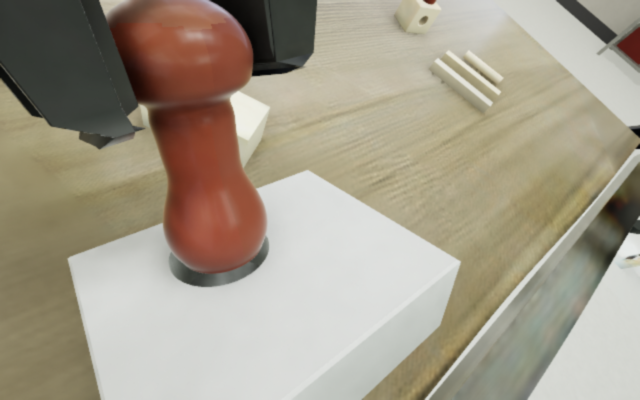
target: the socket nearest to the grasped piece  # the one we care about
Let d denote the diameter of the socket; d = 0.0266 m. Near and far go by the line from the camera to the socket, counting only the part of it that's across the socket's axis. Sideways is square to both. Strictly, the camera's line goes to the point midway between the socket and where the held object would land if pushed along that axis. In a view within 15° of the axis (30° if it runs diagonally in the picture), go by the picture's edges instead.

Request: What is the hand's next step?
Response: Move the grasped piece 0.9 mm to the left. Then push it straight in.
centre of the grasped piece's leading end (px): (223, 245)
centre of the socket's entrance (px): (220, 249)
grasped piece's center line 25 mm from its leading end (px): (203, 163)
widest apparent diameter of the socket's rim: 103 px
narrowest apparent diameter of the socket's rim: 62 px
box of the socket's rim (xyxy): [168, 221, 269, 286]
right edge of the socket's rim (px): (267, 238)
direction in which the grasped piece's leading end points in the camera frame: [0.02, 0.84, 0.54]
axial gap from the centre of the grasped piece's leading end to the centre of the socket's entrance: 1.4 mm
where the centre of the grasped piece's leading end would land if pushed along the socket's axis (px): (223, 249)
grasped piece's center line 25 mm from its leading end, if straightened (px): (206, 163)
